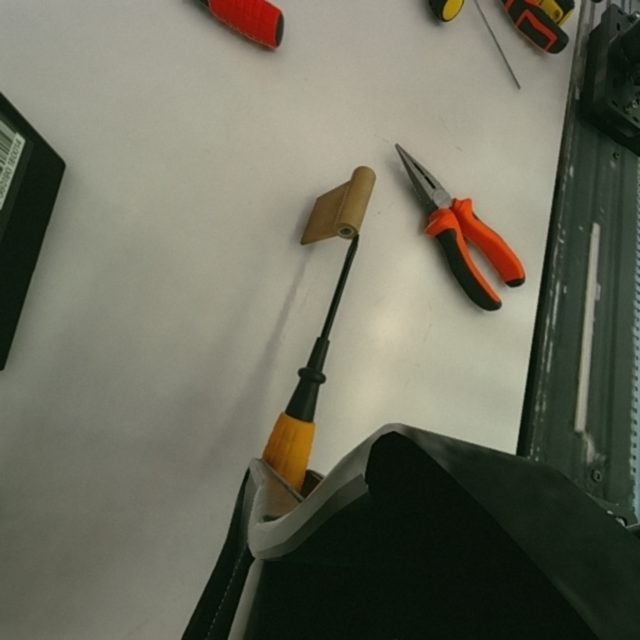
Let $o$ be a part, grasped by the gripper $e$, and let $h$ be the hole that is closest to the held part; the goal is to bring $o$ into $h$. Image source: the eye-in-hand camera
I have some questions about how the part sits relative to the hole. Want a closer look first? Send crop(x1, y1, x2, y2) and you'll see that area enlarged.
crop(300, 210, 400, 310)
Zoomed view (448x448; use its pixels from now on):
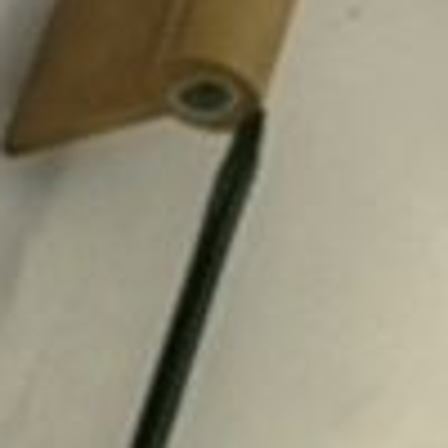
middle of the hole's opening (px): [205, 97]
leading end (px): [253, 116]
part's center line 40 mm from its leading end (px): [169, 379]
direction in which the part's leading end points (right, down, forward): [0.31, -0.92, 0.24]
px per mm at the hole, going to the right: 7.2
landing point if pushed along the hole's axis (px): [257, 105]
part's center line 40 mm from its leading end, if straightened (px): [169, 379]
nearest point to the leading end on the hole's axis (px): [201, 107]
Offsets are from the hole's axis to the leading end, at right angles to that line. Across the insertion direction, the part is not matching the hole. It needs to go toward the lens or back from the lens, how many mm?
Back from the lens, 1.7 mm.
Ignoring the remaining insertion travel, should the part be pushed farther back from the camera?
Yes.
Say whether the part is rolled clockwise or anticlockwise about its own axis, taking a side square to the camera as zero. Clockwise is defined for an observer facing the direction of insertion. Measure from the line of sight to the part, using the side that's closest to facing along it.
clockwise
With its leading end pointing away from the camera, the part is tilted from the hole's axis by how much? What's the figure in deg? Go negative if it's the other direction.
0
